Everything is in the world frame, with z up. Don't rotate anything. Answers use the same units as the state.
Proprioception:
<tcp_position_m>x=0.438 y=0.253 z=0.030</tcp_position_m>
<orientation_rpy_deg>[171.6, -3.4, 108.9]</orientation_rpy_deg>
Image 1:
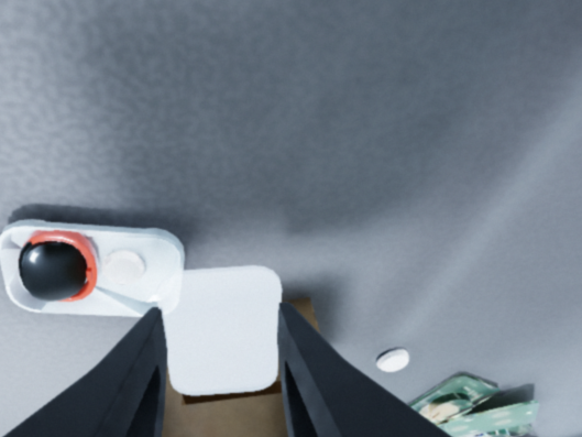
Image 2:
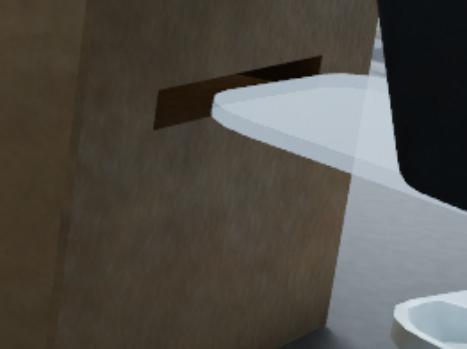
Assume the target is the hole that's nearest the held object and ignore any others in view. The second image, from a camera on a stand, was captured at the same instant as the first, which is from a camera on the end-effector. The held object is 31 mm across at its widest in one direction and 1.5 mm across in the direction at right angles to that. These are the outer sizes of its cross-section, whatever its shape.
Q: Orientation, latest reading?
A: [171.6, -3.4, 108.9]
